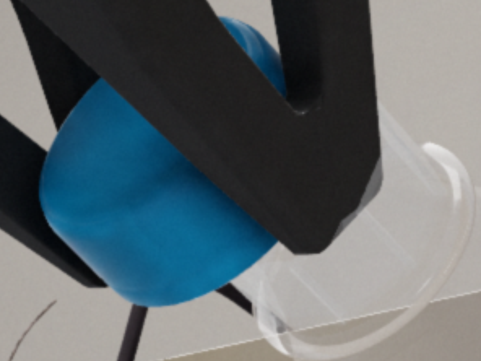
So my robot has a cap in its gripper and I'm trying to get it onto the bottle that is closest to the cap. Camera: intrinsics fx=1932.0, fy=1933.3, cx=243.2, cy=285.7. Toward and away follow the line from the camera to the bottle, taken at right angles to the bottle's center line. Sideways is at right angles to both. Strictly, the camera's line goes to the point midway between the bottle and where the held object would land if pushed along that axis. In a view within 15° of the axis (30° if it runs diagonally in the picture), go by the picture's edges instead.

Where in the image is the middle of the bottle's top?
(296, 183)
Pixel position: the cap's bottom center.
(217, 196)
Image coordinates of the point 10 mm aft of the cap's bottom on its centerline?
(166, 141)
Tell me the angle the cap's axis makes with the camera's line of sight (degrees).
59°
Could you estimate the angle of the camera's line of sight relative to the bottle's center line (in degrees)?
56°
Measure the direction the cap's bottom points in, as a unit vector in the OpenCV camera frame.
[0.58, 0.59, 0.55]
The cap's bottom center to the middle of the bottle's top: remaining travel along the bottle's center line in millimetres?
2.1 mm
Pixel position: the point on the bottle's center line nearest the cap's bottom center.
(286, 172)
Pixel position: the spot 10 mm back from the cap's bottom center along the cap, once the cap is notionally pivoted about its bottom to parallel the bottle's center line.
(165, 143)
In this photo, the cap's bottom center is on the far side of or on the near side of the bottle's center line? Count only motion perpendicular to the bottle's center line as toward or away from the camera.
far side
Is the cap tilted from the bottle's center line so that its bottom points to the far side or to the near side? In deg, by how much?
near side, 1°
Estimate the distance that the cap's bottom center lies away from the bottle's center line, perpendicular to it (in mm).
10.0 mm
